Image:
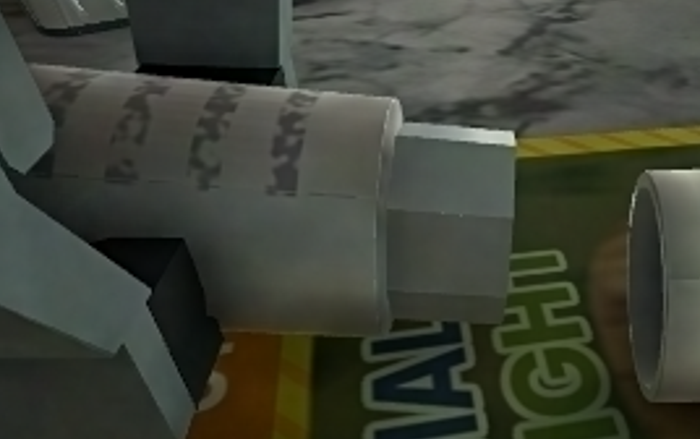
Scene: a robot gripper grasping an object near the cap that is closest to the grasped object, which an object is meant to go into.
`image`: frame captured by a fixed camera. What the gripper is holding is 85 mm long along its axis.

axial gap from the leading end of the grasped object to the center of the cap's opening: 16.8 mm
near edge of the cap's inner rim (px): (663, 291)

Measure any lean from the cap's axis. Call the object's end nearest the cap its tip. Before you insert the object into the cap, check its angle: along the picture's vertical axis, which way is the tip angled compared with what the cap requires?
Down

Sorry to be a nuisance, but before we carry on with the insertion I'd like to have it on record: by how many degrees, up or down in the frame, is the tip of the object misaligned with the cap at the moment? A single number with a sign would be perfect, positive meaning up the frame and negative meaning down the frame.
-5°
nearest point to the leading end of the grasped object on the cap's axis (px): (510, 289)
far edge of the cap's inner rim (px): (628, 283)
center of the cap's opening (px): (643, 286)
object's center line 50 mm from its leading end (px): (68, 197)
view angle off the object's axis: 87 deg
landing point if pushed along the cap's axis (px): (642, 225)

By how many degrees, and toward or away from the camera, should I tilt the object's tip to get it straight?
5 degrees, toward the camera.

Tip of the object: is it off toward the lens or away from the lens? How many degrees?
Away from the lens, 5°
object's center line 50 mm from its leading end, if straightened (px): (91, 235)
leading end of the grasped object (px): (508, 228)
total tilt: 7 deg
